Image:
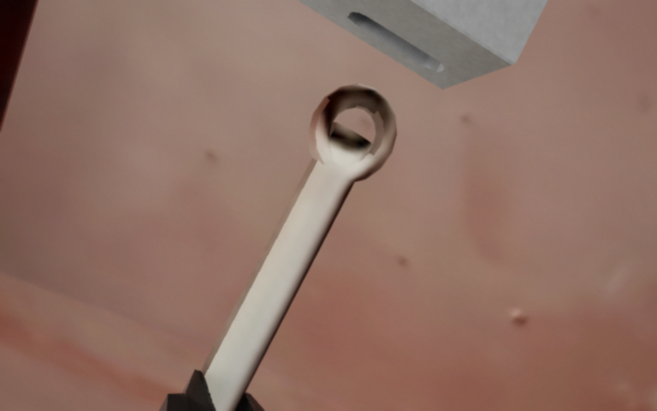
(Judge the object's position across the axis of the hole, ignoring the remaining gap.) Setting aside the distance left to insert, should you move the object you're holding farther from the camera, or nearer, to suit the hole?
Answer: Nearer
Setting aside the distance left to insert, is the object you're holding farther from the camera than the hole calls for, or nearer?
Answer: Farther
